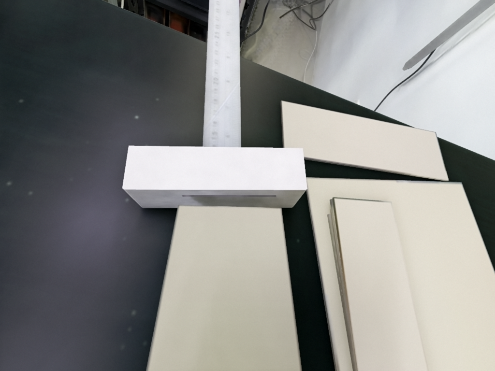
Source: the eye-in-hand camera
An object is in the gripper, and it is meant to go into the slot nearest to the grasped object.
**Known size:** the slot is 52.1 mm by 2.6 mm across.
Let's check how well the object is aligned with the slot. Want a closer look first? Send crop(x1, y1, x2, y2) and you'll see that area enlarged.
crop(130, 91, 410, 371)
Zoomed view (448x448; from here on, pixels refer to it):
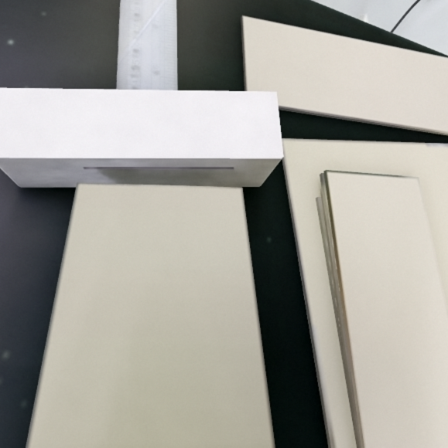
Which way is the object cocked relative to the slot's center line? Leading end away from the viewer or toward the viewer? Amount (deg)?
21° away
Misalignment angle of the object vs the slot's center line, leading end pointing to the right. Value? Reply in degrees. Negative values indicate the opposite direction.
1
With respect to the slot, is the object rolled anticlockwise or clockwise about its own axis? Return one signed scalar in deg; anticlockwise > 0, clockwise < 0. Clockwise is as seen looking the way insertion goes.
-1
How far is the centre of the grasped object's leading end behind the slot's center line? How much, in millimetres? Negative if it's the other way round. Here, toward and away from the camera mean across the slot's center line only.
-11.6
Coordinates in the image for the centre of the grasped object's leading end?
(160, 186)
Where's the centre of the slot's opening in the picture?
(159, 168)
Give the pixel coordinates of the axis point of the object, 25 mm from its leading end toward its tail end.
(158, 258)
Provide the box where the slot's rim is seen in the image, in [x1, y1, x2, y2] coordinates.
[82, 166, 235, 169]
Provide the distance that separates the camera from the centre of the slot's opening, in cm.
15.2 cm
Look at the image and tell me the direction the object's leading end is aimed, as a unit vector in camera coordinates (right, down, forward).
[-0.02, -0.74, 0.67]
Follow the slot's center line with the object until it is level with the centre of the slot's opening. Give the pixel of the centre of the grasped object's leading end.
(160, 156)
